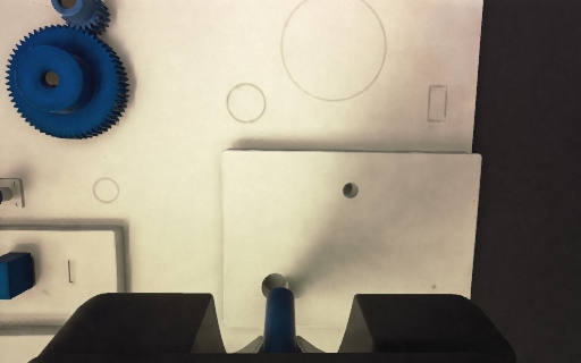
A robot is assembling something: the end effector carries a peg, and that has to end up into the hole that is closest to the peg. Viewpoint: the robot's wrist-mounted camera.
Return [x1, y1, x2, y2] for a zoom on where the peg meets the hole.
[210, 230, 340, 360]
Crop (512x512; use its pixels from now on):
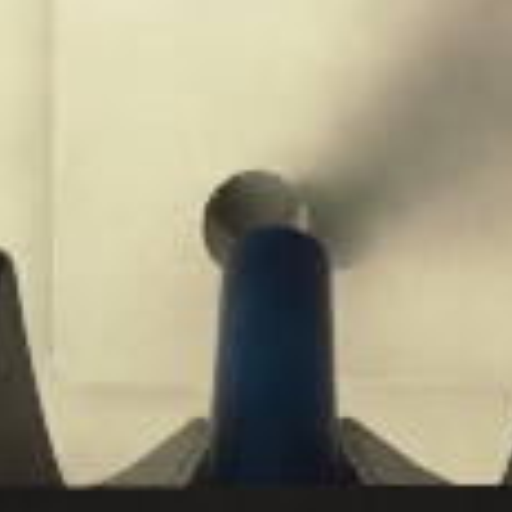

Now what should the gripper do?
Swing the peg's back end 13.6 degrees towards the camera, pivoting on its leading end. Move the peg 3.5 mm left and 3.8 mm towards the camera. Then slide it straight in.

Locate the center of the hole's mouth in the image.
[253, 225]

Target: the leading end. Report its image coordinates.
[276, 267]

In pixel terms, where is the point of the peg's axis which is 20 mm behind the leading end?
[274, 375]

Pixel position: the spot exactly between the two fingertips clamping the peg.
[267, 447]

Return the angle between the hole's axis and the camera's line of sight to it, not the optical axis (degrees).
25.3

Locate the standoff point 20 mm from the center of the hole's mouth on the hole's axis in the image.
[250, 293]

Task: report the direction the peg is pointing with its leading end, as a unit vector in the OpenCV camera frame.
[-0.02, -0.33, 0.94]

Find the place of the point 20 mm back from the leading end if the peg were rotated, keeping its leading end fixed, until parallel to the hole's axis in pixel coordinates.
[276, 343]

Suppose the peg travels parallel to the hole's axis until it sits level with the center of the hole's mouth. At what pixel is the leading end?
[276, 250]
